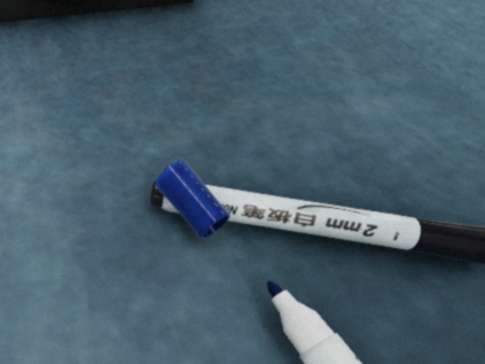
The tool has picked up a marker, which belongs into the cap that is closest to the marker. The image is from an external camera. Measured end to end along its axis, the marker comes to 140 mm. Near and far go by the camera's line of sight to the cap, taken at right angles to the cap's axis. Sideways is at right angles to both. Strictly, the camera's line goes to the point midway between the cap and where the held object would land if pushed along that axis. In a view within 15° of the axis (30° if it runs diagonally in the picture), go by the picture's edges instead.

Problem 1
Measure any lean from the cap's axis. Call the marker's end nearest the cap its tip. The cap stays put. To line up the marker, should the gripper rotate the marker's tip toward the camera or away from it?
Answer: Rotate the tip 10° toward the camera.

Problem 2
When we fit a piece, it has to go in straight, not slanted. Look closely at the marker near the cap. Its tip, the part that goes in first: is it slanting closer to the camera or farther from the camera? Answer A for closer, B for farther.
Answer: B

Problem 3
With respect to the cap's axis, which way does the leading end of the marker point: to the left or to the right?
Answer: Right

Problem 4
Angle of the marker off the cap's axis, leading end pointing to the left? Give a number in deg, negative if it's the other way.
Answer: -3

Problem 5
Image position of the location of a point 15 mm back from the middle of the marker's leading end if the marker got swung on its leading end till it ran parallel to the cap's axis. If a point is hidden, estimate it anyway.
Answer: (297, 315)

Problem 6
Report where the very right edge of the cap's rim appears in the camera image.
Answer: (228, 216)

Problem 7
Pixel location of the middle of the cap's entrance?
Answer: (215, 226)

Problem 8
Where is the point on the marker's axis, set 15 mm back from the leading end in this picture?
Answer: (295, 316)

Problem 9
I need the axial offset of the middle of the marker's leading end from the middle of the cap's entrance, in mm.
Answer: 29

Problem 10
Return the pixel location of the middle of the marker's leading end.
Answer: (268, 281)
